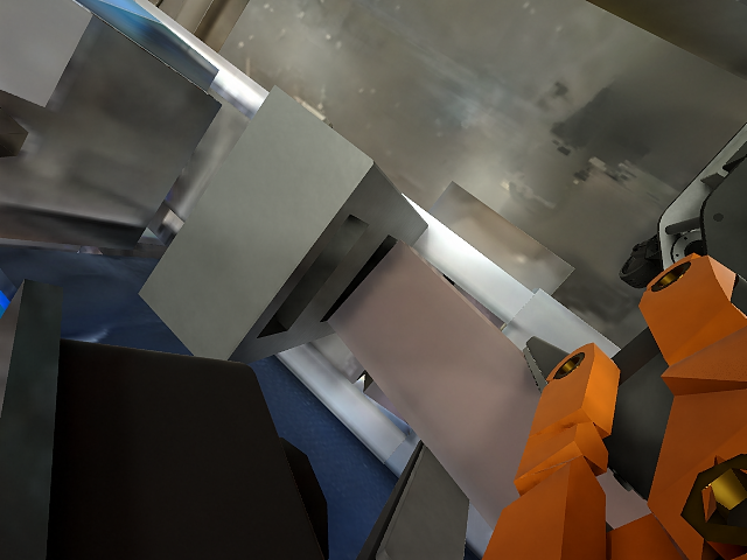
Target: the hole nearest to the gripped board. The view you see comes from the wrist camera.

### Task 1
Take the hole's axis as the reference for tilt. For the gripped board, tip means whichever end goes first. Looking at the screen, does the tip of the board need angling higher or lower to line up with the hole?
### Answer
Lower
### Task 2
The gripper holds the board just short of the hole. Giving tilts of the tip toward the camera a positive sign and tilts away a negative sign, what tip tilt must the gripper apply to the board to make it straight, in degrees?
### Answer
+10.6°
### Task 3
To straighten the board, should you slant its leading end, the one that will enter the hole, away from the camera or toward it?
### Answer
toward
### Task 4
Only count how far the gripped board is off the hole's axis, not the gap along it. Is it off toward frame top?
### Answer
Yes
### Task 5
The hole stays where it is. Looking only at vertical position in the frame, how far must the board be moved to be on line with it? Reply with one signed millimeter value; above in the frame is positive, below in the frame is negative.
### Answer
-2 mm
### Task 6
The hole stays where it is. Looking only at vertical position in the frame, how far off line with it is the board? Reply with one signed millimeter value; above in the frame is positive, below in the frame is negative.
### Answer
+2 mm
